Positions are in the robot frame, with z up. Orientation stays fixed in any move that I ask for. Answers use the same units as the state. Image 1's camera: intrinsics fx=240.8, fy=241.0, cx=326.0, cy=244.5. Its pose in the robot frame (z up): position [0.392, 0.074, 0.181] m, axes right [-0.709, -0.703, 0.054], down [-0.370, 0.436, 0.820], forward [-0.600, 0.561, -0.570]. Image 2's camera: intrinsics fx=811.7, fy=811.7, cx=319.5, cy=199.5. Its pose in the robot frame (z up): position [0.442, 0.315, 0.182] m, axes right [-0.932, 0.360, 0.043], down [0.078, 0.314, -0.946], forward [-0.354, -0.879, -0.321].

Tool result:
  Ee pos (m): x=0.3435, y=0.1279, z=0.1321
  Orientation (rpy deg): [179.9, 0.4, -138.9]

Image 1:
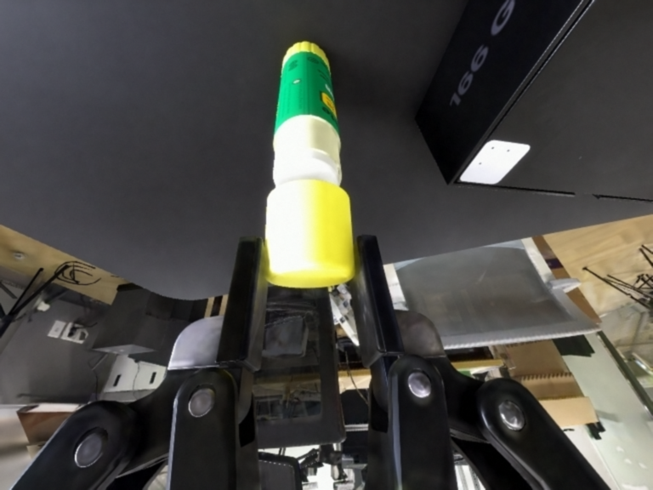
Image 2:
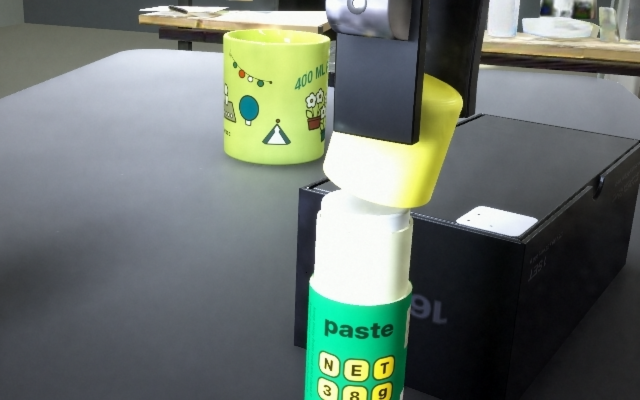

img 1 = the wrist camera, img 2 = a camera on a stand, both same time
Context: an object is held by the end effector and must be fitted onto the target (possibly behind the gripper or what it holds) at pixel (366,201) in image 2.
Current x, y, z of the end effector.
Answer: x=0.3435, y=0.1279, z=0.1321

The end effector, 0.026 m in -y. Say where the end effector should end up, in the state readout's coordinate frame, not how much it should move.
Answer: x=0.3435, y=0.1019, z=0.1321
